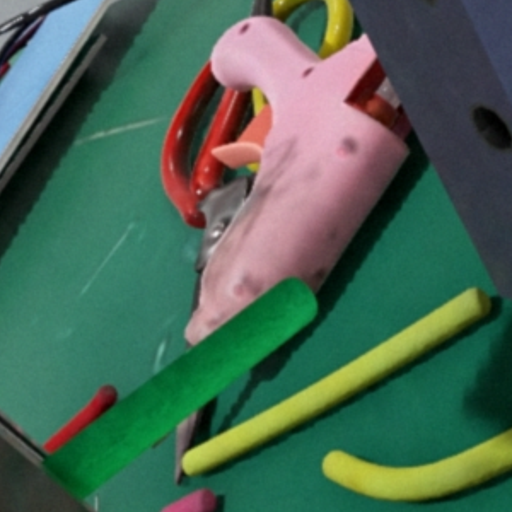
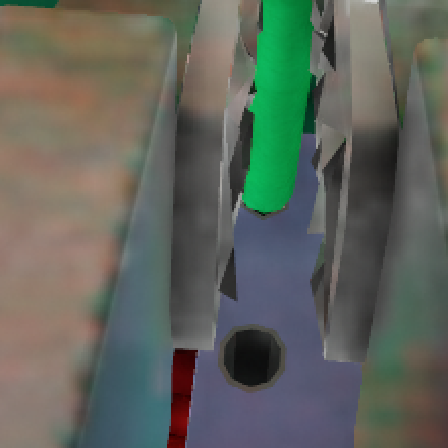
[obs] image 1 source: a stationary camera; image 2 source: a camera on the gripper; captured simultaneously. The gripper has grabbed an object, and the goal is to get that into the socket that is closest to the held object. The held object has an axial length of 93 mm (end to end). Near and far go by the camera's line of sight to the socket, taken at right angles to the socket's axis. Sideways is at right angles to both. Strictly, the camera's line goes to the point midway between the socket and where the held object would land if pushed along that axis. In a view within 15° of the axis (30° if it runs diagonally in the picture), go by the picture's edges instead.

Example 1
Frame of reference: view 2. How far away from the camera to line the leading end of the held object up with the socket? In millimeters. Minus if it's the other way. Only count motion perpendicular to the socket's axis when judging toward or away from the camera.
-2.2
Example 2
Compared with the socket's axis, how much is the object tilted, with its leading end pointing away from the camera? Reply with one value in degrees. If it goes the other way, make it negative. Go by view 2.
0
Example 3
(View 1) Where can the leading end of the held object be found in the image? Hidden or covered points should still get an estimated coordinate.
(307, 291)
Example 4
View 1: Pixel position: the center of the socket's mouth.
(492, 128)
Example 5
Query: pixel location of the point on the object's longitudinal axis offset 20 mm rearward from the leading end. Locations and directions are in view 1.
(177, 393)
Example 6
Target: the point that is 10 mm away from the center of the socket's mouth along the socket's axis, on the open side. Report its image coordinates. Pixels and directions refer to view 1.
(440, 168)
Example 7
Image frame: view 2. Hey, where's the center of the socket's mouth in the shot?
(252, 356)
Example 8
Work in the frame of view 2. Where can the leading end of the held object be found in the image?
(265, 192)
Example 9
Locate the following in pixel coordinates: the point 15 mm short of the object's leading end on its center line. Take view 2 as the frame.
(271, 108)
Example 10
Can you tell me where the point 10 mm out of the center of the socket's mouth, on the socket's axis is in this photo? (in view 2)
(255, 319)
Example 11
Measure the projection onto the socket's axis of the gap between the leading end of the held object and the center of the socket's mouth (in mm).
34.5
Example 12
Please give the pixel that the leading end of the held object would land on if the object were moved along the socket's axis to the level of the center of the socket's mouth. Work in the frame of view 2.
(252, 338)
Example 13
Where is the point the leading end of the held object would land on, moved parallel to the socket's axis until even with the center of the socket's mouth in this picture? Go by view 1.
(499, 141)
